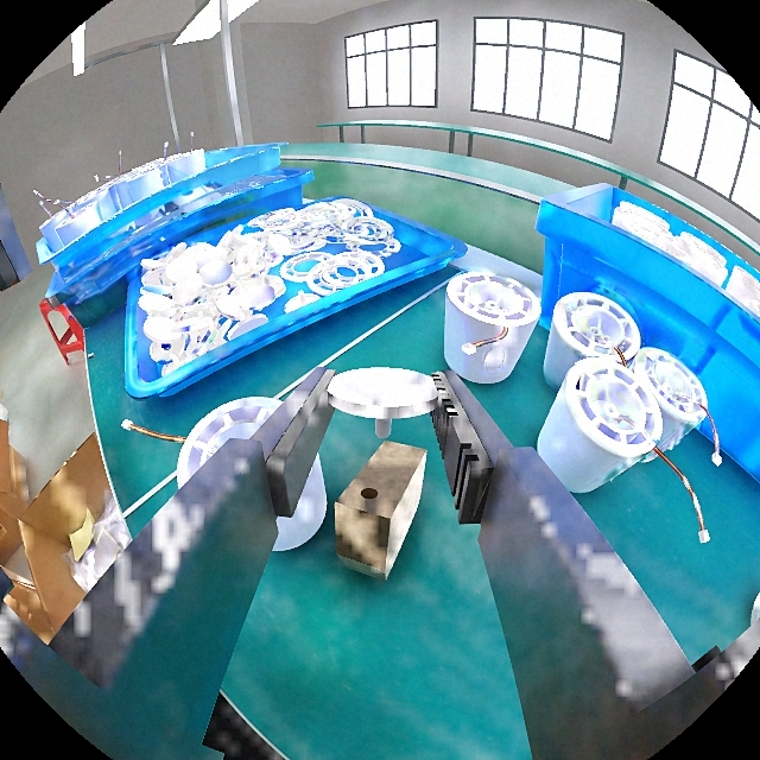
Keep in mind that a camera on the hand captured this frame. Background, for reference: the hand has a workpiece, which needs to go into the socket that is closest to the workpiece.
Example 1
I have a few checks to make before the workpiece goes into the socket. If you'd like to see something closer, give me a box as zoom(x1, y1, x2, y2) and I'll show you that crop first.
zoom(270, 310, 490, 530)
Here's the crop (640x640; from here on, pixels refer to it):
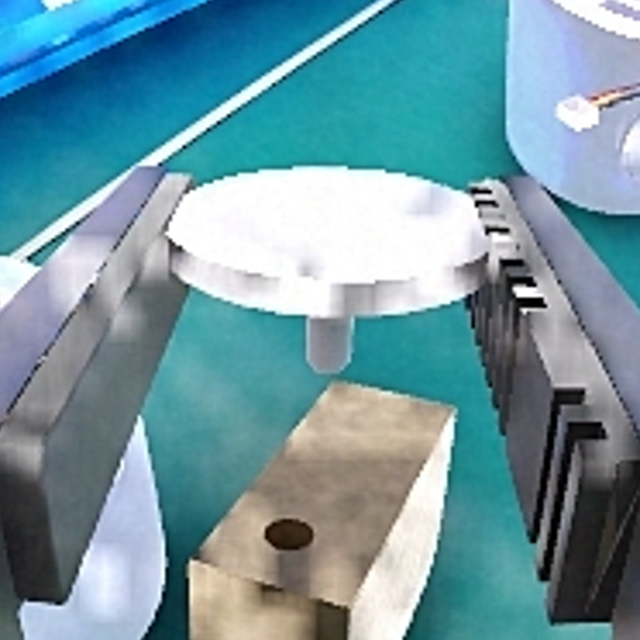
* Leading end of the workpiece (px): [328, 366]
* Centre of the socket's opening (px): [289, 534]
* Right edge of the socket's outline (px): [314, 535]
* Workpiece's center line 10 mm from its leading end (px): [330, 275]
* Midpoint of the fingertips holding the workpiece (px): [333, 228]
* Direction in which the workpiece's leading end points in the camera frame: [-0.02, 0.95, 0.30]
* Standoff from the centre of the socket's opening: 22.3 mm
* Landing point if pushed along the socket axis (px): [316, 537]
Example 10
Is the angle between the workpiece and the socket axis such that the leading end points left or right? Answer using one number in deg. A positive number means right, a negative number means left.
2
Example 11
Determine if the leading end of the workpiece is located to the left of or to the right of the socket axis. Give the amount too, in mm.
3.2 mm right
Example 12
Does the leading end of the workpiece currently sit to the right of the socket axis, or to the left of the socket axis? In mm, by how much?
3.2 mm right
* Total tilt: 2°
